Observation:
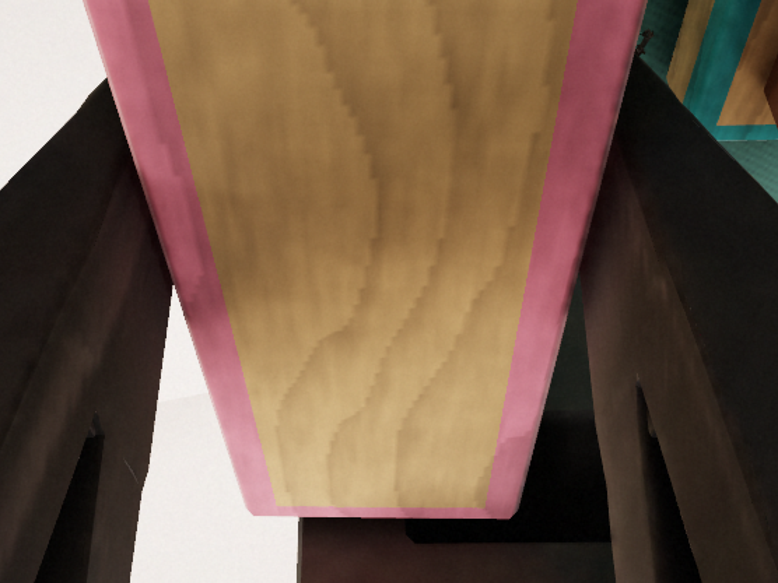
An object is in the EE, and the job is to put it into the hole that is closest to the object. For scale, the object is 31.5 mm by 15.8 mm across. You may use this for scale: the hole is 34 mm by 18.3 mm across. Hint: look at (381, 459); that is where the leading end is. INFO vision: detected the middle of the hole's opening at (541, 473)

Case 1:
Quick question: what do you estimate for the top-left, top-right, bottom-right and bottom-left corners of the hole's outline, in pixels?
(401, 412), (666, 409), (695, 541), (405, 543)
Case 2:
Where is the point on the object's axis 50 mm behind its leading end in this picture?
(372, 180)
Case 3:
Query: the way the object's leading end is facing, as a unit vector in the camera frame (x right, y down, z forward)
[0.05, 0.54, 0.84]
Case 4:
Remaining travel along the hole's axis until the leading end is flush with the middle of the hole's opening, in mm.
4.7 mm
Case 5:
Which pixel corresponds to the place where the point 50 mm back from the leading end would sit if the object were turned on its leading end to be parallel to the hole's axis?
(381, 151)
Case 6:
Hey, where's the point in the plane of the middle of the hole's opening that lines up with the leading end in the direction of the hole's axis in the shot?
(381, 478)
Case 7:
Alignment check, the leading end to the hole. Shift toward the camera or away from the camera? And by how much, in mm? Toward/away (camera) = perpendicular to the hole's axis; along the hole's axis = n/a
Away, 3.9 mm
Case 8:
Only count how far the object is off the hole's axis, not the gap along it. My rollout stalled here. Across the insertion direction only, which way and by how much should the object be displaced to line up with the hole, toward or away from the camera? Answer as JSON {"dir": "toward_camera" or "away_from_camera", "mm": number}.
{"dir": "away_from_camera", "mm": 3.9}
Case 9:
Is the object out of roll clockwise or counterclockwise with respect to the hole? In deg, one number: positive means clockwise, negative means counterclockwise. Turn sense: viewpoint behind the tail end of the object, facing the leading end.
2
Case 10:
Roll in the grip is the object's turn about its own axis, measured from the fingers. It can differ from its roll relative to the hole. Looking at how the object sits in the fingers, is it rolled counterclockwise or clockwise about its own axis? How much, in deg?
Clockwise, 1°
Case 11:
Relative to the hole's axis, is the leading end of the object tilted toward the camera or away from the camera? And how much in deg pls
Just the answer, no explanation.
Away, 4°
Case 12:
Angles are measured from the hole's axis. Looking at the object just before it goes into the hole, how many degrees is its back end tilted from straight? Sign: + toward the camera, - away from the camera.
+4°
